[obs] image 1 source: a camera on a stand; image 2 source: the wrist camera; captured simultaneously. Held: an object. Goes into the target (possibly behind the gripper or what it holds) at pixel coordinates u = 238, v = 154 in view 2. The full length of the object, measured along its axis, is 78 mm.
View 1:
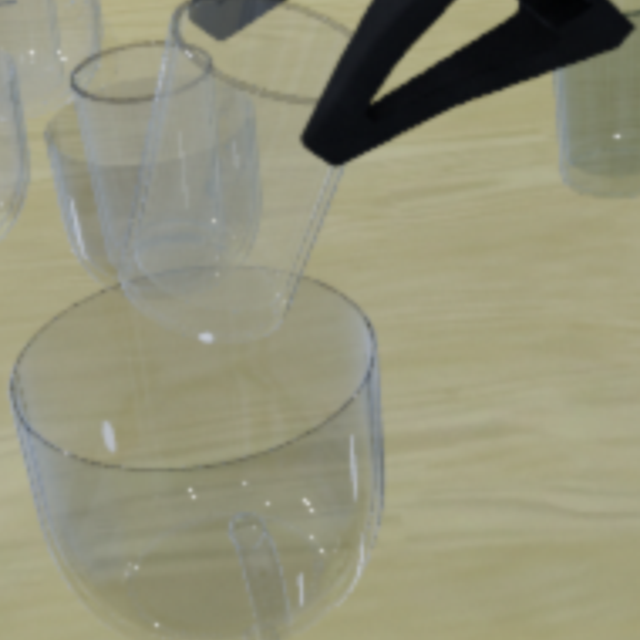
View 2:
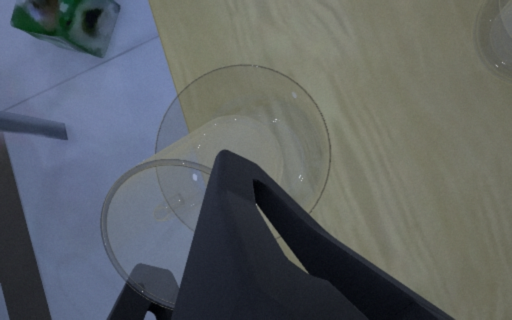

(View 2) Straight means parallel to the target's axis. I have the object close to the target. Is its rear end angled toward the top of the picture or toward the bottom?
Bottom
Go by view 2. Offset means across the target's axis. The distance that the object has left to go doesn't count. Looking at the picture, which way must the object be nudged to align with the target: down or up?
Up
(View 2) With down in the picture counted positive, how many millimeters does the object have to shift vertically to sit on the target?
-3.0 mm
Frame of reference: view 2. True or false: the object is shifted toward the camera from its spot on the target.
True
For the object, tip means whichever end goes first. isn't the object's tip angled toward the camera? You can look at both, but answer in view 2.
no
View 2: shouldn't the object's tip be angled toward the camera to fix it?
yes
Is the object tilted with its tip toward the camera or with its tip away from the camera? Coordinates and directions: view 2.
It's tilted 5.8° with its tip away from the camera.
